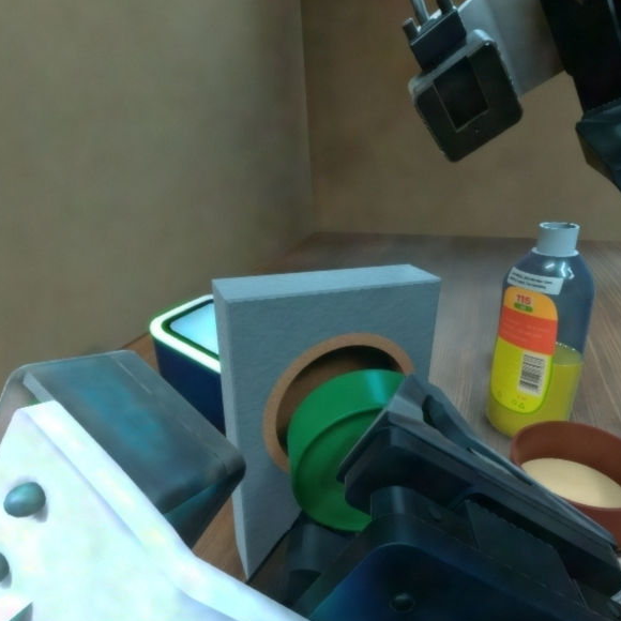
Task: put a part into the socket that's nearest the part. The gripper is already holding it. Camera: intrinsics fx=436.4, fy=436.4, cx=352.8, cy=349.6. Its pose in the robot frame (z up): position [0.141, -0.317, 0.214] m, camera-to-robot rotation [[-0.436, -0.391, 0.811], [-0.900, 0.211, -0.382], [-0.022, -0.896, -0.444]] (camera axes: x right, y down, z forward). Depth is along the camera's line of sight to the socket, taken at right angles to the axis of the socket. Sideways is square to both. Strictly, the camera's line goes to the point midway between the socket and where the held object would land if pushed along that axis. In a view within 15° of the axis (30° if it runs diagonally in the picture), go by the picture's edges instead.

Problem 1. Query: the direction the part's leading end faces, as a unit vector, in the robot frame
[0.96, -0.28, 0.05]

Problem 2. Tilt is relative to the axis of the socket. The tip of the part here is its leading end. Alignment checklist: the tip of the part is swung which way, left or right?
right

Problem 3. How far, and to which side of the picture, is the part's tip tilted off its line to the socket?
15° to the right

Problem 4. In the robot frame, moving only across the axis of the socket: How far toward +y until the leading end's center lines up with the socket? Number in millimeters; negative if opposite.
-0.1

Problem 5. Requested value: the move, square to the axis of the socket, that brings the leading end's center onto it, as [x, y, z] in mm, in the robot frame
[0.0, -0.1, 0.2]

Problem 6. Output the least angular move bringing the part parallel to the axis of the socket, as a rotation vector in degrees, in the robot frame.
[0, 3, 16]

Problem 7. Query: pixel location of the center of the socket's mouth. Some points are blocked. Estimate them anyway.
[345, 411]

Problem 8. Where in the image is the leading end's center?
[364, 434]

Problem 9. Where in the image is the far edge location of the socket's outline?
[377, 449]

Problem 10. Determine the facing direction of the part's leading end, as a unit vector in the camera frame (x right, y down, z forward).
[-0.17, -0.48, 0.86]

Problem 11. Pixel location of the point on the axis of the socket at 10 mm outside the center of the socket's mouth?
[354, 422]

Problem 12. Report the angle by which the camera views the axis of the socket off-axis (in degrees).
41

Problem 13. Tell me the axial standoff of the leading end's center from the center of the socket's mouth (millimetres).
19.7

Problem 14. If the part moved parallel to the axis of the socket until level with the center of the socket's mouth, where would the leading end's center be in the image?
[345, 411]

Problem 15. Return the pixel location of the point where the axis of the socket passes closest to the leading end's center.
[364, 434]
